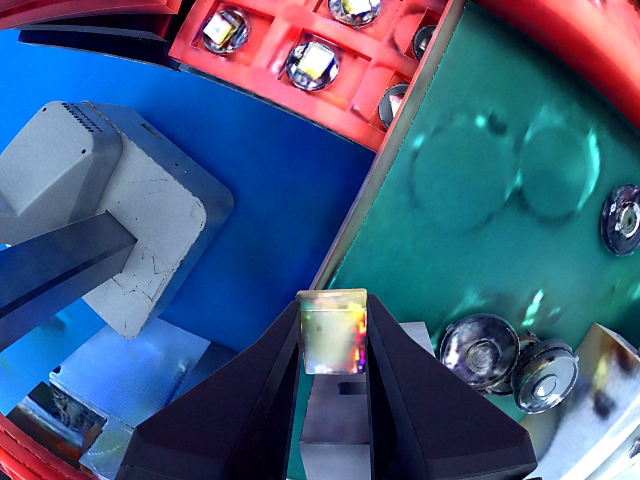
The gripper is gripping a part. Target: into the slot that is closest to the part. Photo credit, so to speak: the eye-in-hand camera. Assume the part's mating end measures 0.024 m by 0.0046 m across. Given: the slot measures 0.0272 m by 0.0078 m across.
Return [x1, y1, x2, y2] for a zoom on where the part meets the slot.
[220, 210, 430, 420]
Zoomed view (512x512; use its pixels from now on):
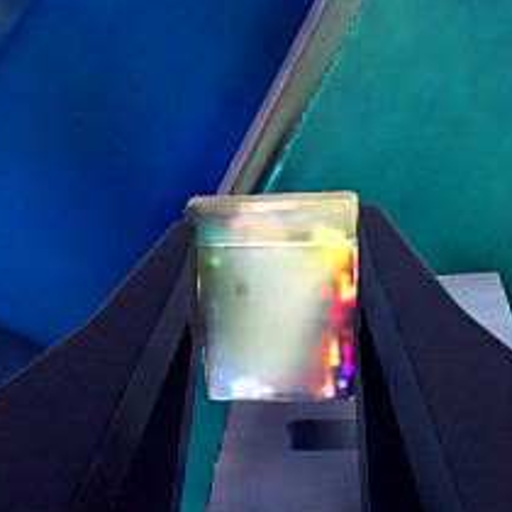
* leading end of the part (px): (286, 394)
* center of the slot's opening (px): (368, 433)
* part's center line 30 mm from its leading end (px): (272, 220)
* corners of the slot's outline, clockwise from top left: (288, 420), (448, 414), (452, 444), (284, 450)
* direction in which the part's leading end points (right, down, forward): [0.08, 0.98, 0.21]
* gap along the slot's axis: 12 mm
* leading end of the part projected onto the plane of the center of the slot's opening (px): (290, 448)
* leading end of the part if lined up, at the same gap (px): (367, 379)
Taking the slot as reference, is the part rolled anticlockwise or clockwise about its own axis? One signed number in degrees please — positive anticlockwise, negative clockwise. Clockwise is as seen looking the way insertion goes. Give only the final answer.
0
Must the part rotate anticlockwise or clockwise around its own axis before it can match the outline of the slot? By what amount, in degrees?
0°
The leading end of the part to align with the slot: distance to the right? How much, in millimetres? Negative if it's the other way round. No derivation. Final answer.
13
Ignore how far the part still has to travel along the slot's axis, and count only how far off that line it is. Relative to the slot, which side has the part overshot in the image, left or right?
Left
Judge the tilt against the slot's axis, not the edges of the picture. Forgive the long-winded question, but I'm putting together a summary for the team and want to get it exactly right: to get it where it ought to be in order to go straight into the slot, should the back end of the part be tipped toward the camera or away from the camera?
Toward
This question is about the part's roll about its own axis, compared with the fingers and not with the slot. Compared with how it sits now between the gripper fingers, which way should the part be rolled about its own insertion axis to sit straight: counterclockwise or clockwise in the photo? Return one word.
counterclockwise
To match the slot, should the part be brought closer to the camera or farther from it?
Farther
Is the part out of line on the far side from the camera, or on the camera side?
On the camera side, 2 mm.
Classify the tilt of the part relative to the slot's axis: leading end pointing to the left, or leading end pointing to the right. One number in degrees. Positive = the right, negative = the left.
0
